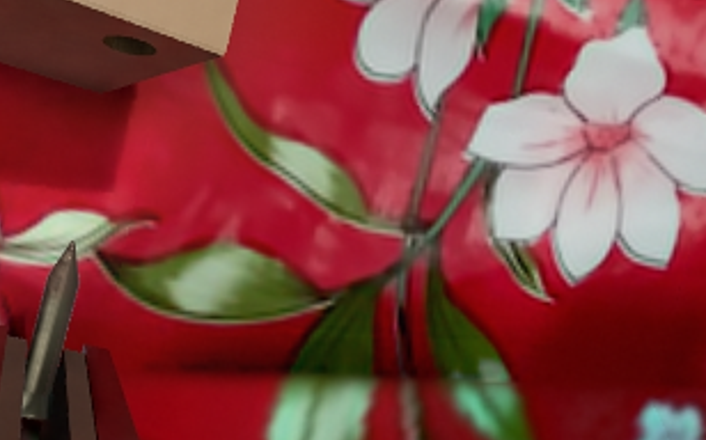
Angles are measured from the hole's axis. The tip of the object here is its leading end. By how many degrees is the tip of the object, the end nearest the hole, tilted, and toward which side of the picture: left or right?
2° to the right

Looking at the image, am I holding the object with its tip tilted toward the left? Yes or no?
No

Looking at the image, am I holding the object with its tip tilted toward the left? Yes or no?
No

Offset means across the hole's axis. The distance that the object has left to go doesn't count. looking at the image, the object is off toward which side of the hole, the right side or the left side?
the left side

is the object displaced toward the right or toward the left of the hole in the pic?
toward the left
